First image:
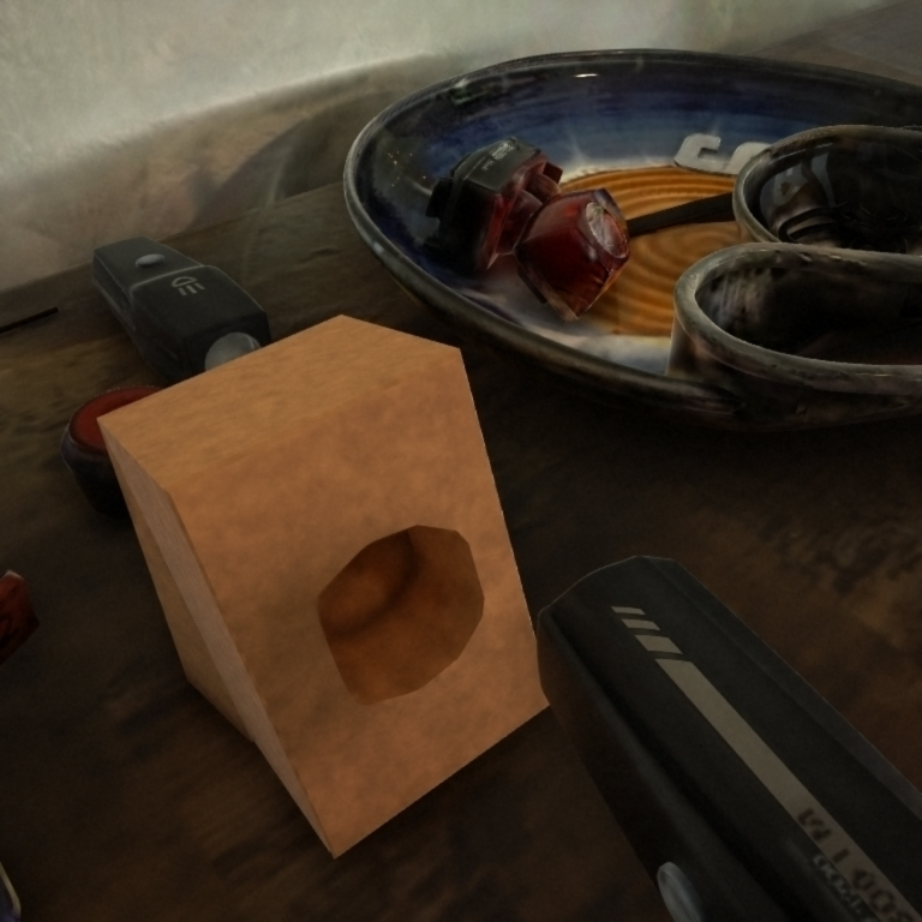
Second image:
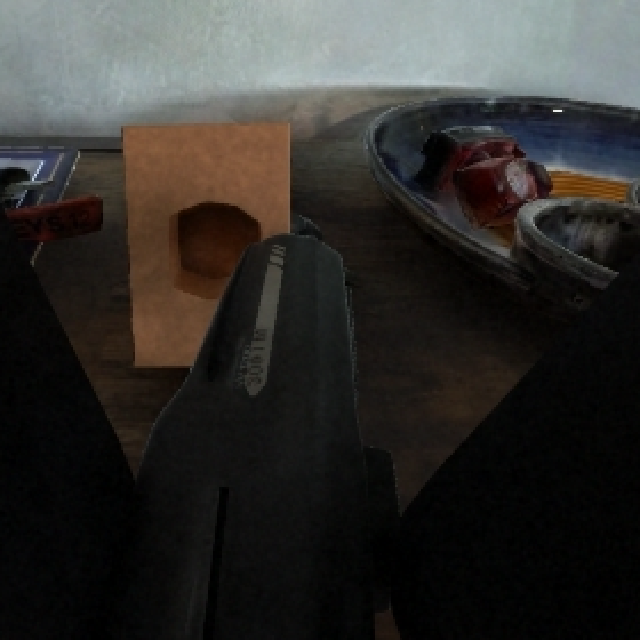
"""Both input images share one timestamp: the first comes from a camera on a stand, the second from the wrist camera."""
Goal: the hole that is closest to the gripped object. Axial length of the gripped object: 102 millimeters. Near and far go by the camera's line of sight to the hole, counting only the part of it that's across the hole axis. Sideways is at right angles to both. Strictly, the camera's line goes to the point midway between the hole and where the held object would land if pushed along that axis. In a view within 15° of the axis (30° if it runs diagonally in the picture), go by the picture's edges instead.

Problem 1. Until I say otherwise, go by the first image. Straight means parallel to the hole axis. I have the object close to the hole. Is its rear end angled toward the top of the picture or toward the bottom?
Bottom
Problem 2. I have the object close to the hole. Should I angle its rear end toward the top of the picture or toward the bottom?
Top
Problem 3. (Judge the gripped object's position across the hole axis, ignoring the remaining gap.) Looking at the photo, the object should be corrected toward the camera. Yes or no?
Yes
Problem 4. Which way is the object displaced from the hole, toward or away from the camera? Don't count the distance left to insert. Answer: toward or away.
away
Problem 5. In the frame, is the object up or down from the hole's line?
It's up from the line in the frame.
